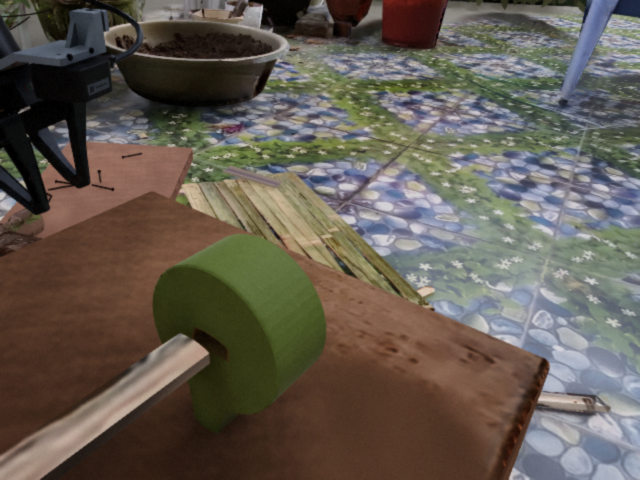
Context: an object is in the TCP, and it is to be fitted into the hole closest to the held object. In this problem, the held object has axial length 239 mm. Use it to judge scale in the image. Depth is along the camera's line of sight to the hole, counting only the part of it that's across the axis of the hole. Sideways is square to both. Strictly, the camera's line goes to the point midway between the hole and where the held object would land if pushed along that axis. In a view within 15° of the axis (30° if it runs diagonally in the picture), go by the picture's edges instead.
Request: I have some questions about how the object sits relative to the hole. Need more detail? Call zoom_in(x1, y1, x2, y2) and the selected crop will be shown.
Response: zoom_in(90, 250, 260, 420)
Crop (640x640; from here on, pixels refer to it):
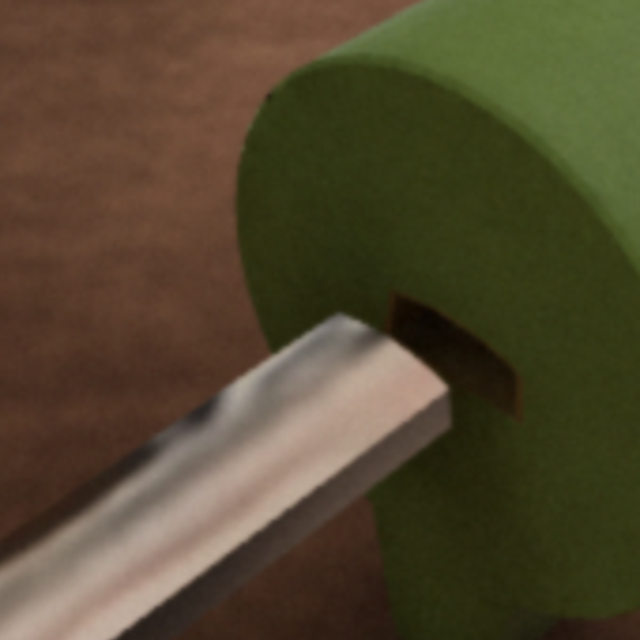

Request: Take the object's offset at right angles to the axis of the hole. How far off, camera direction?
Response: 4.7 mm too far from the camera.
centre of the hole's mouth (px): [454, 349]
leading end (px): [392, 363]
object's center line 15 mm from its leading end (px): [246, 467]
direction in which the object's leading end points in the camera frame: [0.57, -0.38, 0.73]
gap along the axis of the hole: 2.3 mm
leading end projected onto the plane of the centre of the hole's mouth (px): [413, 348]
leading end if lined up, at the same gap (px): [433, 365]
